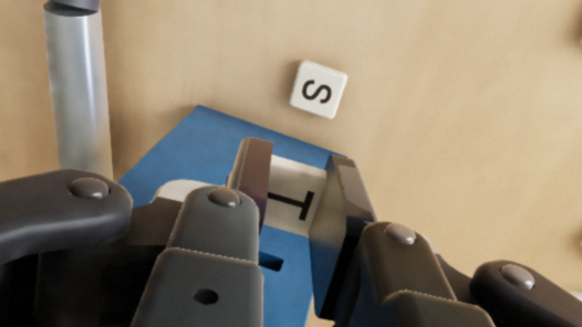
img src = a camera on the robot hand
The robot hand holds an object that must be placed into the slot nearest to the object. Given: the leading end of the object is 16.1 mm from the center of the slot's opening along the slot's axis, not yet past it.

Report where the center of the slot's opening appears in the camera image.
(248, 254)
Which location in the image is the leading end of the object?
(279, 225)
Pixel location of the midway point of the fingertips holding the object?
(291, 184)
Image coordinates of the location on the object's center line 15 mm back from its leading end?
(294, 179)
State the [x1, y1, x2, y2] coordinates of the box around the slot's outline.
[210, 236, 284, 272]
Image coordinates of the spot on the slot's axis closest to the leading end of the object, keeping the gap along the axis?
(261, 210)
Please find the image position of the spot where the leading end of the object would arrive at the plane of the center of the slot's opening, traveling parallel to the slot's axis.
(265, 269)
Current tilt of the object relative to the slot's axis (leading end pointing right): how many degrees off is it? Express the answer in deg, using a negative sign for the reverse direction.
0.7
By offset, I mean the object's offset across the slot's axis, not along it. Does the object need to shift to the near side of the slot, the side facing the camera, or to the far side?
far
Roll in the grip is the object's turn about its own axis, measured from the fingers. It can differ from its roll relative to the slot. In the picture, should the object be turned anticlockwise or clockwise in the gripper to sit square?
anticlockwise
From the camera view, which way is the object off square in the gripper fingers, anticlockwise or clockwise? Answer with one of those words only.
clockwise
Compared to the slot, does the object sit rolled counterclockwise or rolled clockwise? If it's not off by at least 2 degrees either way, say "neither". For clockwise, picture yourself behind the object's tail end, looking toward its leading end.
counterclockwise
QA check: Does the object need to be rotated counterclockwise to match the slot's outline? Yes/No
No
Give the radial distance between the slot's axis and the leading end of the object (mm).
7.1 mm
